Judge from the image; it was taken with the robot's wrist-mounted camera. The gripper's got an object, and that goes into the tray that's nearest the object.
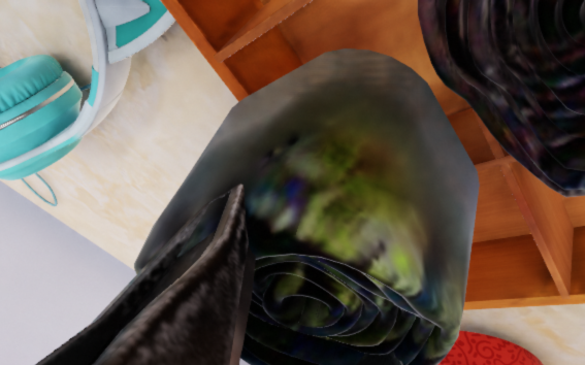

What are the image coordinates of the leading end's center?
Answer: [348, 169]

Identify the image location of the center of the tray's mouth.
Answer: [353, 107]

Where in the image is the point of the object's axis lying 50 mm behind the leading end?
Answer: [306, 289]

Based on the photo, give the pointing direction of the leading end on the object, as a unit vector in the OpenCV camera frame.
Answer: [0.29, -0.78, 0.55]

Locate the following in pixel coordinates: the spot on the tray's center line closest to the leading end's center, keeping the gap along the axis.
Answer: [324, 159]

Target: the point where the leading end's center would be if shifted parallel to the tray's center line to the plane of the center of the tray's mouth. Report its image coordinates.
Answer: [375, 116]

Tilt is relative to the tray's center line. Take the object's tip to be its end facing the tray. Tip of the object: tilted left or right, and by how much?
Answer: Left by 5°

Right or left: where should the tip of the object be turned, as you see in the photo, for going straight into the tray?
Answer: right

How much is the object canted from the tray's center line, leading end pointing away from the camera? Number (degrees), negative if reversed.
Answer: -1
